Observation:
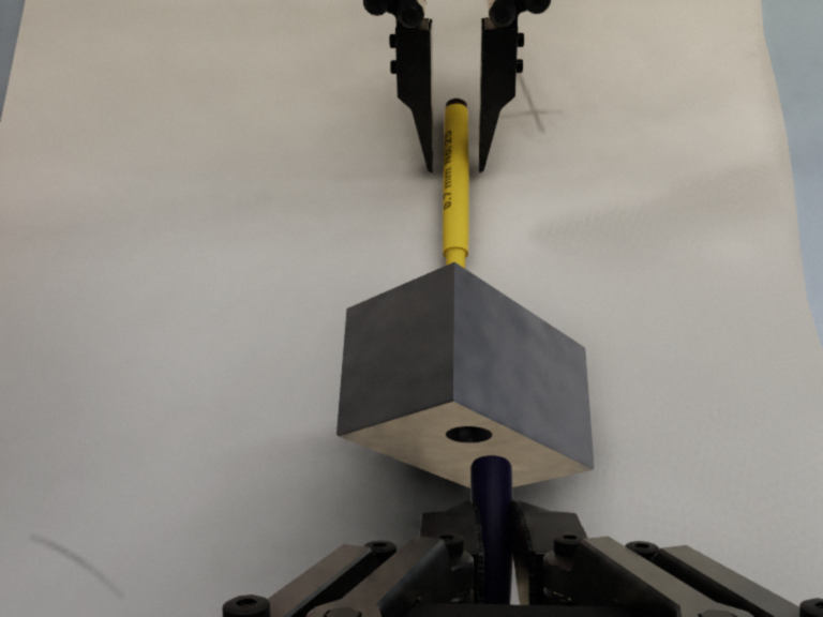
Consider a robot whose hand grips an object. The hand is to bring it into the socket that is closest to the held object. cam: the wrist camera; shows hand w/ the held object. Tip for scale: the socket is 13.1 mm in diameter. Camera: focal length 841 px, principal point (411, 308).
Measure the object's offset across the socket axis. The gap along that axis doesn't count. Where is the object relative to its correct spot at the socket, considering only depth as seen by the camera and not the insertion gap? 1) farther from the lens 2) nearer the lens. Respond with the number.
2
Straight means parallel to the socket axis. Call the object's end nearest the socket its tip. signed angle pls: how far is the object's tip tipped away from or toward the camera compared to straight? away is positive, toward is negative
+8°
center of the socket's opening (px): (468, 434)
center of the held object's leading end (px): (491, 464)
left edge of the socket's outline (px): (445, 434)
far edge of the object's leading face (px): (491, 473)
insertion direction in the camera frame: [0.03, -0.87, 0.49]
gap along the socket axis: 9.7 mm
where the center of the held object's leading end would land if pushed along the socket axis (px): (490, 430)
